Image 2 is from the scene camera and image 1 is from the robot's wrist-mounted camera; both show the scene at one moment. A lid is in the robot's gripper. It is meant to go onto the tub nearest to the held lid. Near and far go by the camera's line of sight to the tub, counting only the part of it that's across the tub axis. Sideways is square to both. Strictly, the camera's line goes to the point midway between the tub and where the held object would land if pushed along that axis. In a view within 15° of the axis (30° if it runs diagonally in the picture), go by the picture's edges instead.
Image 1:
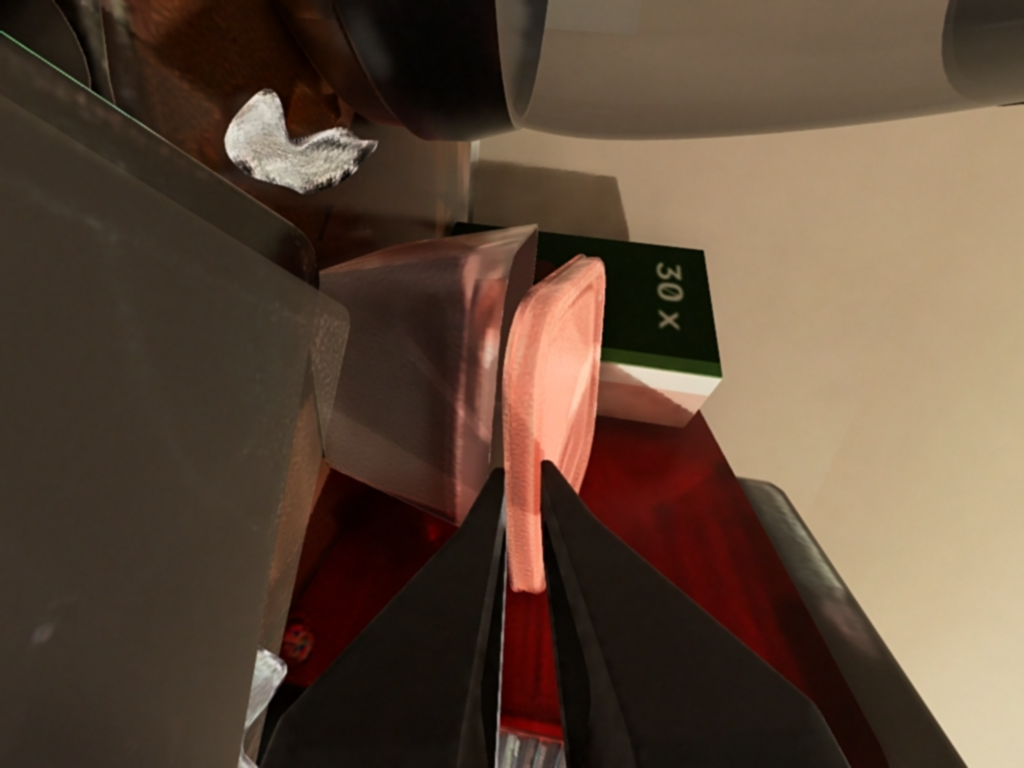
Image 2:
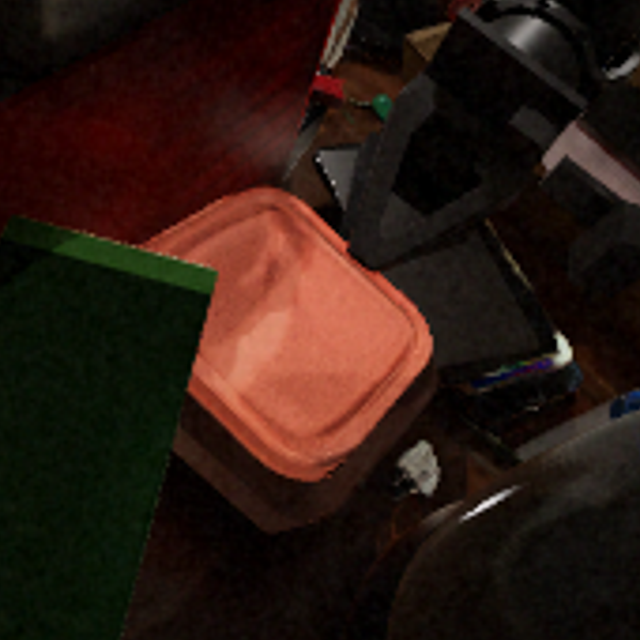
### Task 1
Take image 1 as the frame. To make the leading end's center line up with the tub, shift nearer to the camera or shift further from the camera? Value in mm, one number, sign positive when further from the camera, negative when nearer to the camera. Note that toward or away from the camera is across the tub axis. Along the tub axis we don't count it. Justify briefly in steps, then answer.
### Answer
Image 1: leading end at [555, 407], tub at [514, 367]
Image 2: leading end at [280, 320], tub at [293, 369]
Let g be the gap along the axis, d the offset away from image 1's camera, and s the offset downward in image 1
s ≈ 13.0 mm
In image 1 it looks 17.8 mm out along the axis: 1.0 g + 0.08 d = 17.8
In image 2 it looks -12.5 mm across the axis (right is positive): -0.68 d - 0.73 s = -12.5
Solving: g = 17.4 mm, d = 4.4 mm
Answer: -4.4
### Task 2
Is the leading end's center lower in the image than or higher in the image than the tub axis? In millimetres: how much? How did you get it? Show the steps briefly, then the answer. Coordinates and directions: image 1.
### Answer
Leading end at [555, 407], tub at [514, 367]
Gap along the axis ≈ 17.6 mm
Pushed straight on, it lands at [510, 400]
Its miss has a component of 33.6 px toward the bottom of the picture
Scale that way ≈ 2.59 px/mm
Offset = 33.6 / 2.59 = 13.0 mm
Answer: 13.0 mm lower
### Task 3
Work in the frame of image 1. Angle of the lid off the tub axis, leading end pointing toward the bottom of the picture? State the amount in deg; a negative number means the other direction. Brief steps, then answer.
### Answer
Leading end at [555, 407]
10 mm back along its center line: [580, 410]
If it were straight, that would be at [580, 410]
The difference has a component of 0.2 px toward the top of the picture
At about 2.6 px/mm, that's 0.2 / 2.6 = 0.1 mm
Its back end leans asin(0.1 / 10) = 1° that way, so its leading end points toward the bottom of the picture
Answer: 1
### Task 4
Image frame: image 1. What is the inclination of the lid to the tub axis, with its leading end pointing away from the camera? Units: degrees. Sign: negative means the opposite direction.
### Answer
14
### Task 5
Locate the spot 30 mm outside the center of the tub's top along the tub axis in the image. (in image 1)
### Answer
[593, 378]
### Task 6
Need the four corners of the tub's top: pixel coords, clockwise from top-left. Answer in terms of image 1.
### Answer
[540, 218], [517, 410], [479, 566], [506, 256]
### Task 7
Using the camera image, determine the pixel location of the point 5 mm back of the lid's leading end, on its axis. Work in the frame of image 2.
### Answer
[286, 313]
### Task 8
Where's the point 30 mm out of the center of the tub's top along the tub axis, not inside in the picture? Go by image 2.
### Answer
[313, 328]
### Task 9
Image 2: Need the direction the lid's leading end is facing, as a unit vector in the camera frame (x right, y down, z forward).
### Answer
[-0.42, 0.55, 0.72]
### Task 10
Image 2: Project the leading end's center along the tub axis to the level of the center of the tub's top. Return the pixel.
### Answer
[270, 344]
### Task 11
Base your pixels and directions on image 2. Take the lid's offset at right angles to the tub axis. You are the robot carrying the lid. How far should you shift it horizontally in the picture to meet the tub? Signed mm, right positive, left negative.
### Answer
+12.3 mm
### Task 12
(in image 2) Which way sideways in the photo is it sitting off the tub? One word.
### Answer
left
